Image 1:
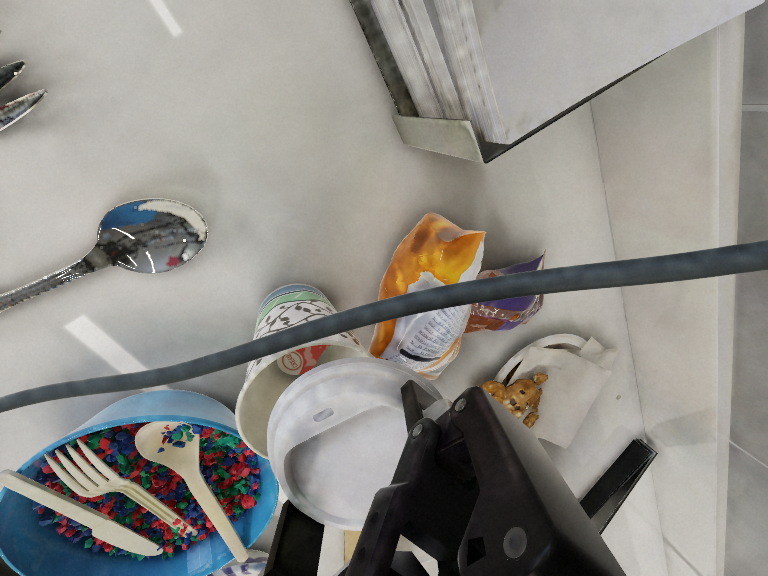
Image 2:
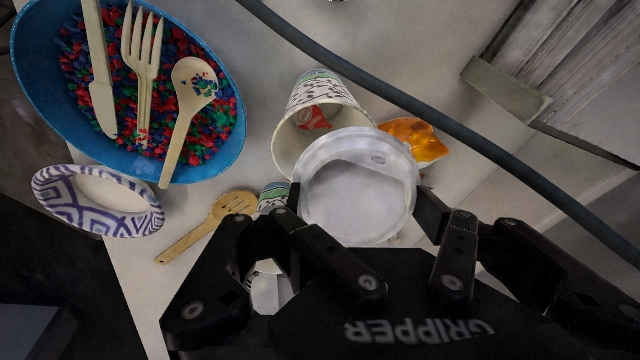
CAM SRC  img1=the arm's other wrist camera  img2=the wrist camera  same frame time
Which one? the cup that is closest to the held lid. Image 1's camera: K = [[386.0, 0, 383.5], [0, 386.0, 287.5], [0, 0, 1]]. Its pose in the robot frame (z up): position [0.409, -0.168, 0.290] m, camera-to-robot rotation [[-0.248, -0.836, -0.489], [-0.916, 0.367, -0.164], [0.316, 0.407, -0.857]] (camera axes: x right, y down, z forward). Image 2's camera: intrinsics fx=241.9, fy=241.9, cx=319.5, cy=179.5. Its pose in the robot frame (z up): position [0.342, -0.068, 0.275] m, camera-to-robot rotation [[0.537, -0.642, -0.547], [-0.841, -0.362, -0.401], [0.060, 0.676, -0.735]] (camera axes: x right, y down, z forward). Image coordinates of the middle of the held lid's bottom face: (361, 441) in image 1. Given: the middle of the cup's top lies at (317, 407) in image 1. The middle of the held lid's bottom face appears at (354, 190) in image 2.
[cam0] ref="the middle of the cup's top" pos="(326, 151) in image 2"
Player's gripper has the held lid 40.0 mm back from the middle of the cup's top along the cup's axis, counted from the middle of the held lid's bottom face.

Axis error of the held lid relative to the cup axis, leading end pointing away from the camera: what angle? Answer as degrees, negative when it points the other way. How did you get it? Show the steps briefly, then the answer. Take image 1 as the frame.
If it were straight, the held lid would be seen about 49° from end-on
It's seen about 39° from end-on
Its tail end leans 49 - 39 = 10° closer to the camera, so its leading end points farther from the camera
=> 10

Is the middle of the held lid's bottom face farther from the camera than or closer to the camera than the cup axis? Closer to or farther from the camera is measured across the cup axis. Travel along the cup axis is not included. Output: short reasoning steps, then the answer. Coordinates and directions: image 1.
Image 1: leading end at (361, 441), cup at (317, 407)
Image 2: leading end at (354, 190), cup at (326, 151)
Let g be the gap along the axis, d the offset away from image 1's camera, and s the offset to the right in image 1
s ≈ 17.0 mm
In image 1 it looks 21.7 mm out along the axis: 0.67 g + 0.74 d - 0.04 s = 21.7
In image 2 it looks 16.3 mm across the axis (right is positive): -0.71 d + 0.7 s = 16.3
Solving: g = 40.2 mm, d = -6.2 mm
=> Closer

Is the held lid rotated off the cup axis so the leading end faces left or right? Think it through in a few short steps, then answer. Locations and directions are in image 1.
Leading end at (361, 441)
10 mm back along its center line: (360, 455)
If it were straight, that would be at (367, 457)
The difference has a component of 5.5 px left
At about 2.17 px/mm, that's 5.5 / 2.17 = 2.5 mm
Its tail end leans asin(2.5 / 10) = 14° that way, so its leading end points right
=> Right
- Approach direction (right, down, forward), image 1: [-0.32, -0.41, 0.86]
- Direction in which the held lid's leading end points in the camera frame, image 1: [-0.04, -0.30, 0.95]
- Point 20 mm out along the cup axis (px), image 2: (328, 167)
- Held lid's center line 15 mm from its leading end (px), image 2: (356, 201)
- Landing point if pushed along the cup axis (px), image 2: (346, 156)
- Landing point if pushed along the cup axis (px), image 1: (343, 389)

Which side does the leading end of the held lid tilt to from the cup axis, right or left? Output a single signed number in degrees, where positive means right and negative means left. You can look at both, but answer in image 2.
1

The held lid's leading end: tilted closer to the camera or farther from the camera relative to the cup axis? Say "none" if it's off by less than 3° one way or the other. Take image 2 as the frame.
Farther

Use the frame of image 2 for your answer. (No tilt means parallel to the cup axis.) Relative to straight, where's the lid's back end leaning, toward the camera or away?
It's leaning toward the camera.
